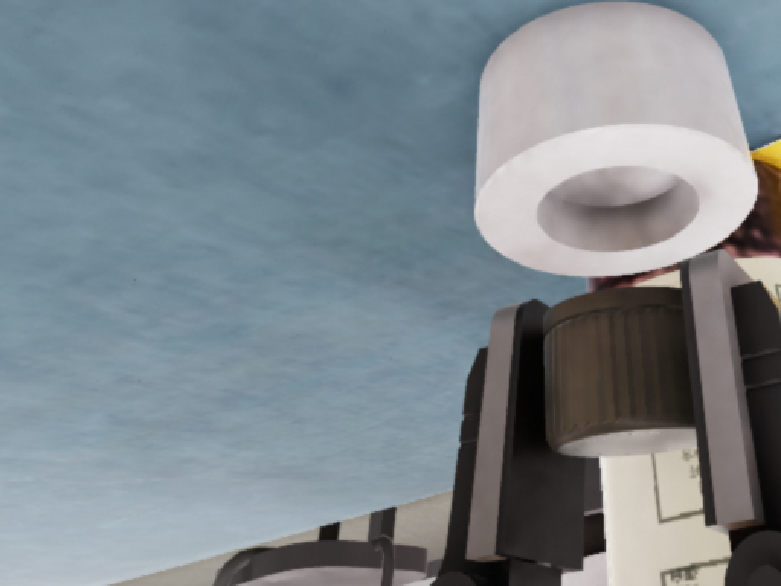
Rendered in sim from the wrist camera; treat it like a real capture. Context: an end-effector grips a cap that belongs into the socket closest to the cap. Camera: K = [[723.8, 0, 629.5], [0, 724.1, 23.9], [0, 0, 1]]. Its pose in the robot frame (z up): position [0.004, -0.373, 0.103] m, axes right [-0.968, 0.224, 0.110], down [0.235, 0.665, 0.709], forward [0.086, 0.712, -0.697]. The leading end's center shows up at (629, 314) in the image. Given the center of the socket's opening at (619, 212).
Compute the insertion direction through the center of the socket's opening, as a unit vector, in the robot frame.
[0.00, 0.00, -1.00]
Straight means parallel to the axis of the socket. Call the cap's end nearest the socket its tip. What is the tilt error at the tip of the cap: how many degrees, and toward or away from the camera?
6.8° toward the camera
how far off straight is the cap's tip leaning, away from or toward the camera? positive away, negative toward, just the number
-6.8°
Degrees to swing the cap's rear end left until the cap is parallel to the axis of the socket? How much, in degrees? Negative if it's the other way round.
-1.8
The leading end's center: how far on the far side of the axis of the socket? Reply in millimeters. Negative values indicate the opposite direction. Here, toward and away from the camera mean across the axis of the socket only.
0
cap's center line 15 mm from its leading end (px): (637, 409)
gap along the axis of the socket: 20 mm
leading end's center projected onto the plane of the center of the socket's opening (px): (618, 211)
